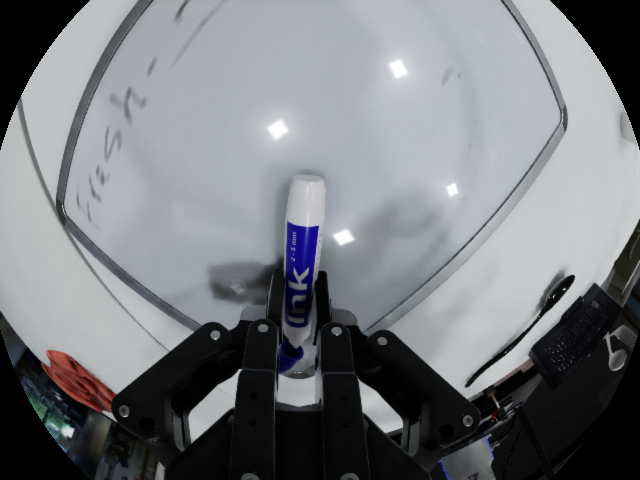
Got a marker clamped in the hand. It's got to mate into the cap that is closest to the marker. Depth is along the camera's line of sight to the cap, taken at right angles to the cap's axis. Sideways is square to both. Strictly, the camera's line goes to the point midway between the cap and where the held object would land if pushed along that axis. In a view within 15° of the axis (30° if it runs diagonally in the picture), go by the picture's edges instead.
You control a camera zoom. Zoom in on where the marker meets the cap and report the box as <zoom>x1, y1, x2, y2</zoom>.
<zoom>250, 280, 350, 380</zoom>
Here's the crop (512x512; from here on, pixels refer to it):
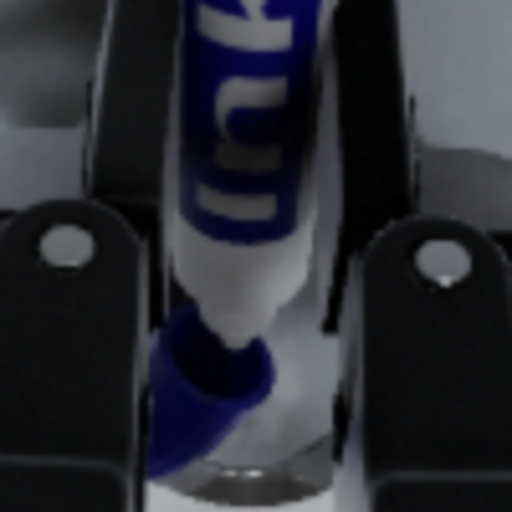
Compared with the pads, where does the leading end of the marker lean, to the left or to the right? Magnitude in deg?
0°
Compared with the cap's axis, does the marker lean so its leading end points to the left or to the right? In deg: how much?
20° right
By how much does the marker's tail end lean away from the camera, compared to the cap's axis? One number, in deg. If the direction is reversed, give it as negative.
-17
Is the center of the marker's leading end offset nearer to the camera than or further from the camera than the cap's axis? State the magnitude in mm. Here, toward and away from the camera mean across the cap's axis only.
0.7 mm further
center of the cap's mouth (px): (217, 356)
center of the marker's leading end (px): (235, 338)
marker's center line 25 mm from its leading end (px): (242, 228)
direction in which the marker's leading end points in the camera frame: [-0.11, 0.87, 0.48]
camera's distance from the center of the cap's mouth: 17.2 cm
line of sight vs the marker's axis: 34°
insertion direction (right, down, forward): [-0.52, 0.78, 0.34]
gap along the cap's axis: 4.4 mm
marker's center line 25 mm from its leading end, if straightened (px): (327, 235)
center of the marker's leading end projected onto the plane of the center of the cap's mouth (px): (221, 354)
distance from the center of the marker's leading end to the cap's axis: 0.7 mm
